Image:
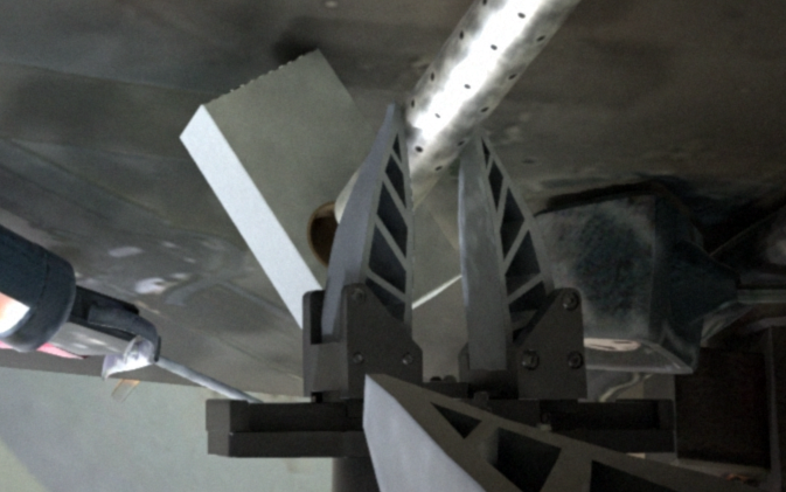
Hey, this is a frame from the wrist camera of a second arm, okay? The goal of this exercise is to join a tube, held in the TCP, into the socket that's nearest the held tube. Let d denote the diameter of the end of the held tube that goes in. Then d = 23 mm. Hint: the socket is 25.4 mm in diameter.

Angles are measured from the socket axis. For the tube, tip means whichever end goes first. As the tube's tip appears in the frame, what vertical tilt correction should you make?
Tip tilted up

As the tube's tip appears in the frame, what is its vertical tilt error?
Tip tilted down

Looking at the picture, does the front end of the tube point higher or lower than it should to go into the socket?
lower
